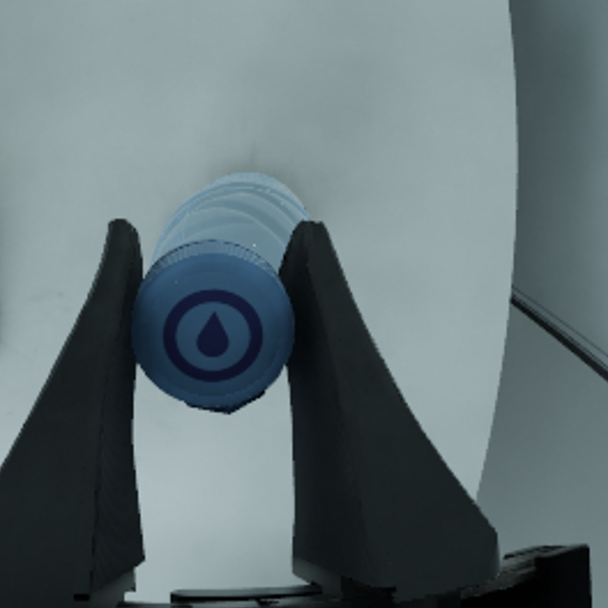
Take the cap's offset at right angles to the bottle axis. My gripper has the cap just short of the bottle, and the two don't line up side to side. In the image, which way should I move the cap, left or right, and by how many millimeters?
Right, 4 mm
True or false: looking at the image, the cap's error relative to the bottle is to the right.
False
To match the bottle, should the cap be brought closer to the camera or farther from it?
Farther
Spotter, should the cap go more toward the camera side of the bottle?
No
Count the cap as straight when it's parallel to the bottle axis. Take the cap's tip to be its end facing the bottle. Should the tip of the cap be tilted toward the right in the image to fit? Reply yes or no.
yes
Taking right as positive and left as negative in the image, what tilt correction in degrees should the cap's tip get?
7°
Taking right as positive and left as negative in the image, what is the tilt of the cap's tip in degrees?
-7°
